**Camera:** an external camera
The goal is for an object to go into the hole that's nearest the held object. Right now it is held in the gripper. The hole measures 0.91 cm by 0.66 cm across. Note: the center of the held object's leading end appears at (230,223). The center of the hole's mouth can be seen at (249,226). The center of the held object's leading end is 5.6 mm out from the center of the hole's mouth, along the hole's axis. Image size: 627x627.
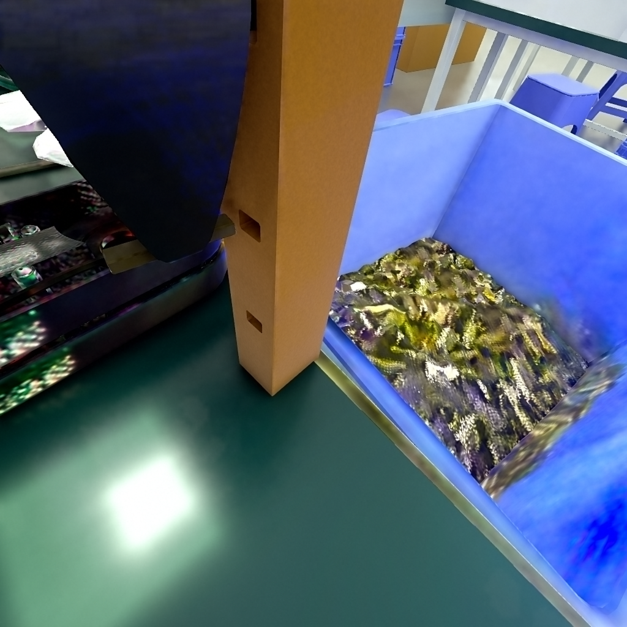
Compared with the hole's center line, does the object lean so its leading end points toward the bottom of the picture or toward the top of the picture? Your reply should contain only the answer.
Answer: down
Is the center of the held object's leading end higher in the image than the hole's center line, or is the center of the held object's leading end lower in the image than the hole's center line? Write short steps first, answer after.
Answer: Leading end at (230,223), hole at (249,226)
Gap along the axis ≈ 5.6 mm
Pushed straight in, it lands at (247,215)
Its miss has a component of 10.3 px toward the top of the picture
Scale that way ≈ 3.88 px/mm
Offset = 10.3 / 3.88 = 2.7 mm
=> higher
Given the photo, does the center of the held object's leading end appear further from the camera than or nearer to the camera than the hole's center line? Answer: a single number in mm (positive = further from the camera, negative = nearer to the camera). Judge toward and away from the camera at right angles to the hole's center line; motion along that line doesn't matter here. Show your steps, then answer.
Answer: Leading end at (230,223), hole at (249,226)
Gap along the axis ≈ 5.6 mm
Pushed straight in, it lands at (247,215)
Its miss has a component of 3.0 px nearer to the camera
Scale that way ≈ 1.82 px/mm
Offset = 3.0 / 1.82 = 1.6 mm
=> -1.6
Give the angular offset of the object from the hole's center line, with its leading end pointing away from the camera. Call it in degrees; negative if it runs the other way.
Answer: -9
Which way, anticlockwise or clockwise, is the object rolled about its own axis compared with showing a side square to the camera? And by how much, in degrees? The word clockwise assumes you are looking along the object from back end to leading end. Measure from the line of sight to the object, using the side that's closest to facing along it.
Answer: clockwise, 33°
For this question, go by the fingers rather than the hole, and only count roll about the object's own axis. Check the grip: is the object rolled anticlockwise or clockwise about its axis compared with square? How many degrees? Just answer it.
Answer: clockwise, 5°
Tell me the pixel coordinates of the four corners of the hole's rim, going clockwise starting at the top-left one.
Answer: (238,208), (260,224), (260,243), (239,227)
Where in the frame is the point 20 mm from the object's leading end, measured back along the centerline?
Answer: (152,248)
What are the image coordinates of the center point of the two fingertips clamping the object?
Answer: (178,246)
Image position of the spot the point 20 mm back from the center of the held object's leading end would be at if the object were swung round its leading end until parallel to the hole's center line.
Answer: (159,256)
